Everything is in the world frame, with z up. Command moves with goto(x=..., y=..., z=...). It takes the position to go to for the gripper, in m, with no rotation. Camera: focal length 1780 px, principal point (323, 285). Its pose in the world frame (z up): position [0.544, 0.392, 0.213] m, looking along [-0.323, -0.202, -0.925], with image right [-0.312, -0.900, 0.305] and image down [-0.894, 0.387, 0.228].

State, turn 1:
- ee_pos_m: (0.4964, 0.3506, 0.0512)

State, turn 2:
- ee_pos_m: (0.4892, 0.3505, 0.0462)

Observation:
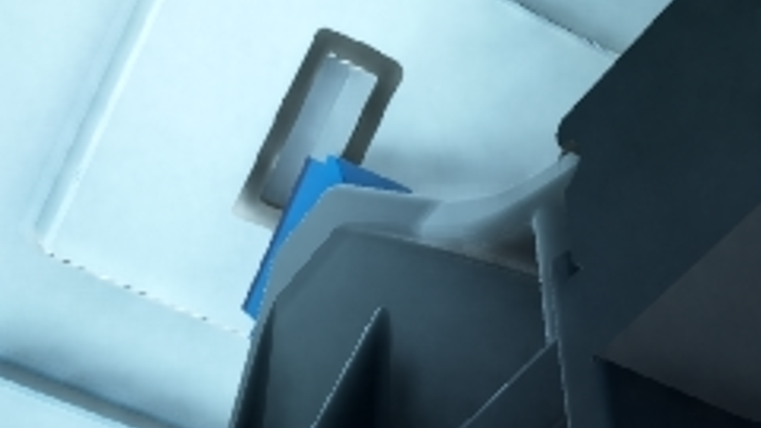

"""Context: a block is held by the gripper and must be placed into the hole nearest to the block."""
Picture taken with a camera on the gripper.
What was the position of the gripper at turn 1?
(0.4964, 0.3506, 0.0512)
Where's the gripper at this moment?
(0.4892, 0.3505, 0.0462)
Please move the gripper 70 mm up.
goto(x=0.4892, y=0.3505, z=0.1162)
